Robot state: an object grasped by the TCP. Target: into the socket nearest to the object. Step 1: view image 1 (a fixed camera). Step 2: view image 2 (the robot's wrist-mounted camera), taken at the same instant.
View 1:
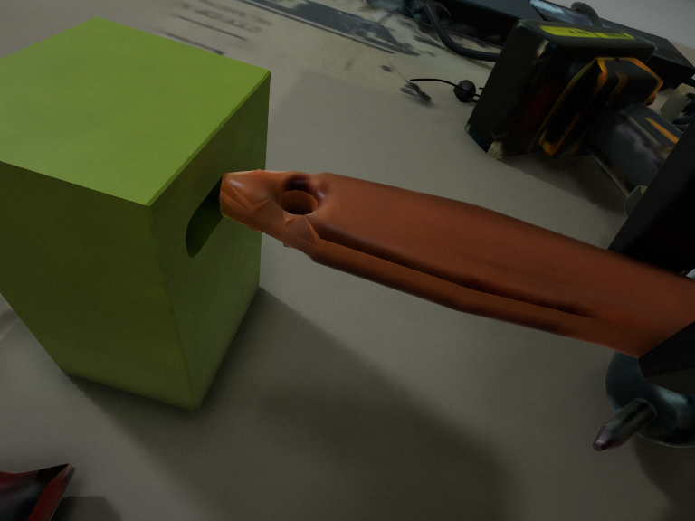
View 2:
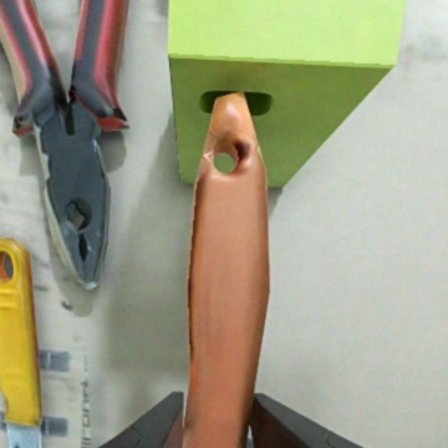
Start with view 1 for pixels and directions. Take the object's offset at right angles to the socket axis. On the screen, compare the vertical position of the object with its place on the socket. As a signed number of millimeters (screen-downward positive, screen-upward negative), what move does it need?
+6.8 mm

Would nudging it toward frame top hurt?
Yes

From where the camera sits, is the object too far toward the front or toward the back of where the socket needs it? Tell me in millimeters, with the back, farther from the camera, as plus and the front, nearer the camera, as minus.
-8.9 mm
